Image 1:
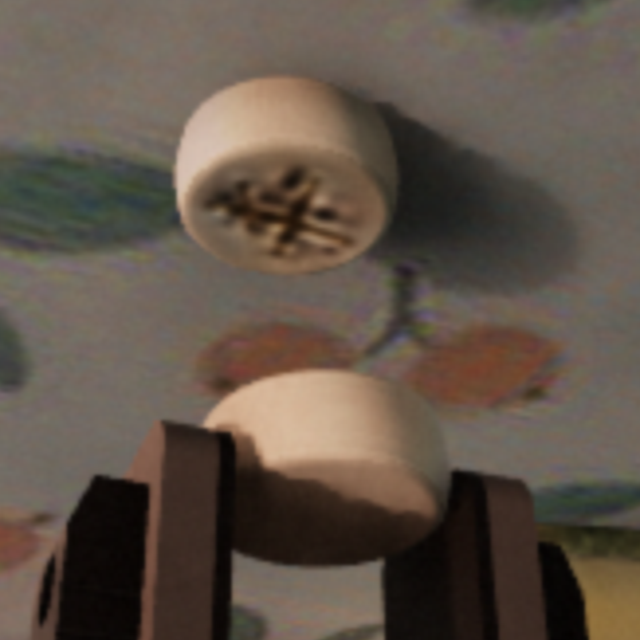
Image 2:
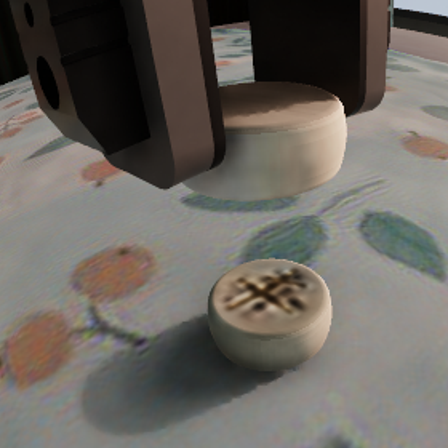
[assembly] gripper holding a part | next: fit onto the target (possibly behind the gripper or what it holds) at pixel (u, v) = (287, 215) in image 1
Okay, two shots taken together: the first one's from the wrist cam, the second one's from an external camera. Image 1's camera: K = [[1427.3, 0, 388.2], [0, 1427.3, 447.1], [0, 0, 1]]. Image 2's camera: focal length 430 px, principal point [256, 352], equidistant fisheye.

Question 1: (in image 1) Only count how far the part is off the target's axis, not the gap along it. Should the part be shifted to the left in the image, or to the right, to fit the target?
It should be shifted to the left.
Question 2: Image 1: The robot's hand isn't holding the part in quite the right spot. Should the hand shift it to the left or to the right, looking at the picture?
It should shift it to the left.
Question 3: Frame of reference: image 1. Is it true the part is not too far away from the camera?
Yes
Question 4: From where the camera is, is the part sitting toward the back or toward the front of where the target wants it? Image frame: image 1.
front
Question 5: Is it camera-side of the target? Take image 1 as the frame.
Yes.
